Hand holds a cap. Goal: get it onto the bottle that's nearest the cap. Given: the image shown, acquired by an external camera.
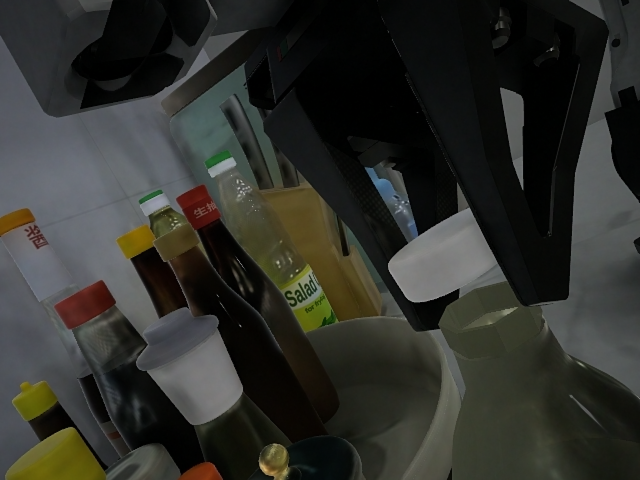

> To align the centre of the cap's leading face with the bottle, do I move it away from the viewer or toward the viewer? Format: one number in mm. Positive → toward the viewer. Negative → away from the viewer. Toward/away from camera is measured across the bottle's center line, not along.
-2.2

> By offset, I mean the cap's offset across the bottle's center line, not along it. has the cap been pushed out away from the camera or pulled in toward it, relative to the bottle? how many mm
pulled in toward the camera, 2.2 mm

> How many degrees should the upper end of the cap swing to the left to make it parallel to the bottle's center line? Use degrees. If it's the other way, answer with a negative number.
-7

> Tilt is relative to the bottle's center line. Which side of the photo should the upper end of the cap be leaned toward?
The right.

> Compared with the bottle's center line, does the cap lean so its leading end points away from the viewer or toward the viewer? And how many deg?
toward, 6°

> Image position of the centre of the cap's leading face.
[460, 270]

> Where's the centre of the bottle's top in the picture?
[483, 305]

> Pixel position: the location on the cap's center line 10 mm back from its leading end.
[440, 238]

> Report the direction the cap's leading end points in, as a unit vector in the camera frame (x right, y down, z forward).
[0.55, 0.84, 0.04]

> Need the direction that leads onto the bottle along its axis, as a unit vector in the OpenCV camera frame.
[0.46, 0.87, 0.17]

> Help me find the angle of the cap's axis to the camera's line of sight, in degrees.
76°

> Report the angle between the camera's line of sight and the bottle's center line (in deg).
65°

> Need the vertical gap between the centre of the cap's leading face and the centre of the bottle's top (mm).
12.4 mm

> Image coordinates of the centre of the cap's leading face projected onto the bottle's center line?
[464, 265]

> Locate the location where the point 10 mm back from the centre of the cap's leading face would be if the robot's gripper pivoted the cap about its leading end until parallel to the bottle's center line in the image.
[444, 237]

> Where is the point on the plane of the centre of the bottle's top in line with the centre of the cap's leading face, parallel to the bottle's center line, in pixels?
[479, 310]
